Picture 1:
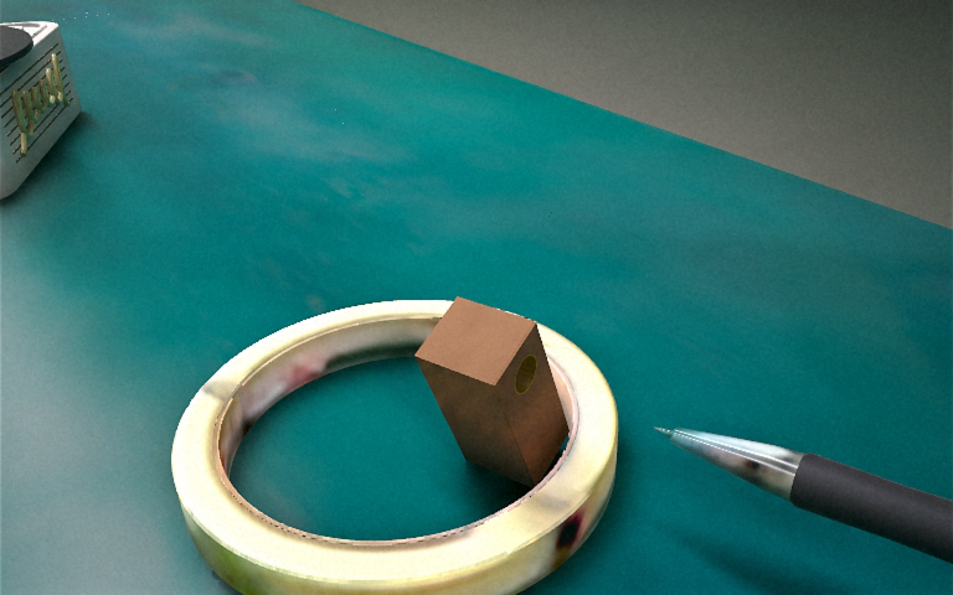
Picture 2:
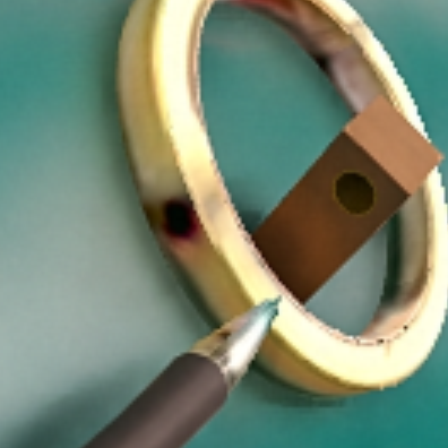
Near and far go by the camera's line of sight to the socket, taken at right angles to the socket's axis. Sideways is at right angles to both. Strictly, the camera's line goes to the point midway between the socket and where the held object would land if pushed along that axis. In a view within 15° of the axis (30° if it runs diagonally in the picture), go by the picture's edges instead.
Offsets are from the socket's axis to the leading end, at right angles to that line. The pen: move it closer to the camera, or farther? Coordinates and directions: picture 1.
Closer
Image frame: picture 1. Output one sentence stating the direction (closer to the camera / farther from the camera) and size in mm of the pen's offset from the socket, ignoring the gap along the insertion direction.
The pen is 8.7 mm farther from the camera.
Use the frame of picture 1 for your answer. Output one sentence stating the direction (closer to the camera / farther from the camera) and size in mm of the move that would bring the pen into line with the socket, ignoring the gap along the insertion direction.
Move it 8.7 mm closer to the camera.
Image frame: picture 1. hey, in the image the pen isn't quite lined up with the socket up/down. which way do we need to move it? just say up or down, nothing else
up
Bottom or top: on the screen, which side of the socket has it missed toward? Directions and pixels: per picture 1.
bottom
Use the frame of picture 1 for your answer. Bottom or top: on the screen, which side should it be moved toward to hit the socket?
top
